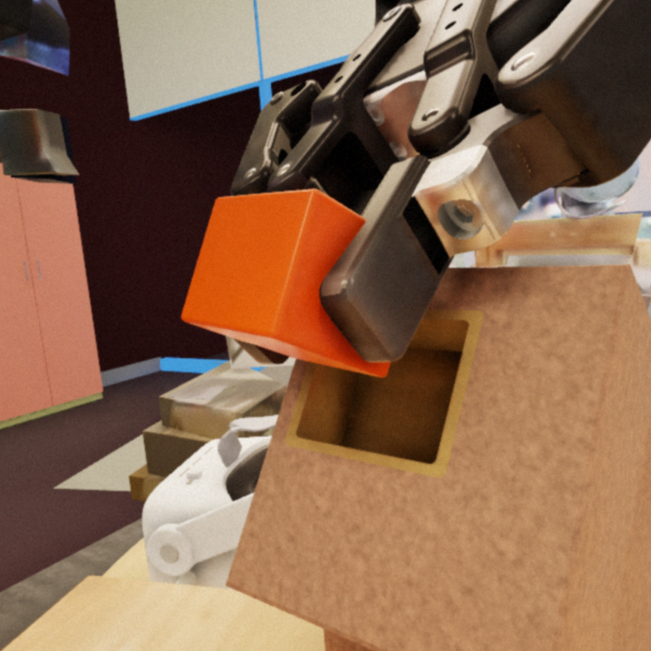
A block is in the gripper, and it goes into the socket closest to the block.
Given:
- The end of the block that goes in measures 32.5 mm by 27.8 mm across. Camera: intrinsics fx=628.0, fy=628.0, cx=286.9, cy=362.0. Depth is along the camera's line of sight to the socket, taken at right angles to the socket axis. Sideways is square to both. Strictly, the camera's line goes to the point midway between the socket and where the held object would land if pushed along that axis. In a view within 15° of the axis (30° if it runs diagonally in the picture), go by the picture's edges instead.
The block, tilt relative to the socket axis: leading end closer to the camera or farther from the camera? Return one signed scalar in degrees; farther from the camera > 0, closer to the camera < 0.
-4

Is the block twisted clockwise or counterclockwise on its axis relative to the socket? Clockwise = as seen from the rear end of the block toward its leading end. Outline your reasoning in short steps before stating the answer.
Across its leading end, its midline runs from (334, 367) to (366, 251)
Matched to the socket, that would run from (339, 368) to (361, 252)
So it's rolled about 7° clockwise
Answer: Clockwise

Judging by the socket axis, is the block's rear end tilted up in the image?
No

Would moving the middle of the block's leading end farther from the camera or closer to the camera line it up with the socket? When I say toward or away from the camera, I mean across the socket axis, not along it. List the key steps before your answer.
Leading end at (350, 309), socket at (377, 381)
Gap along the axis ≈ 10.3 mm
Pushed straight in, it lands at (372, 327)
Its miss has a component of 37.9 px farther from the camera
Scale that way ≈ 3.41 px/mm
Offset = 37.9 / 3.41 = 11.1 mm
Answer: Closer

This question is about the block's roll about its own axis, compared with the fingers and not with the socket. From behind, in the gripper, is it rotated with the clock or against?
with
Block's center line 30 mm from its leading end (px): (251, 265)
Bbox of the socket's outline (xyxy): [294, 315, 470, 465]
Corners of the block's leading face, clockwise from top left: (319, 250), (423, 253), (388, 379), (288, 357)
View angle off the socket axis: 35°
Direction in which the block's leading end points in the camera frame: [0.72, 0.24, 0.65]
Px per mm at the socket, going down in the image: 4.4
